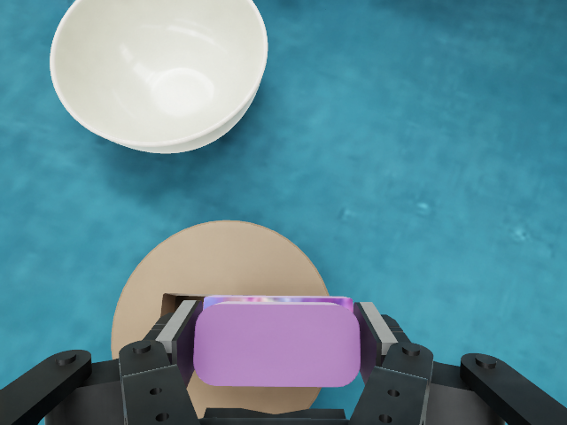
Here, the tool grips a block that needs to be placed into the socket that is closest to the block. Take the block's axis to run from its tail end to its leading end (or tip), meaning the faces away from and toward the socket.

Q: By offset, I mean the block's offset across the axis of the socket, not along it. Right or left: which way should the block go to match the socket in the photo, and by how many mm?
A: Left, 27.1 mm
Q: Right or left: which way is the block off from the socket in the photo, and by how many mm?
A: Right, 27.1 mm
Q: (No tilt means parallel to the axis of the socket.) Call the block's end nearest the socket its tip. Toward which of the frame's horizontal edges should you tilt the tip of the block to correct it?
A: Toward the bottom edge
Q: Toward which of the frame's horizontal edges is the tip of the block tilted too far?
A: Toward the top edge
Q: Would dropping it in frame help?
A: No
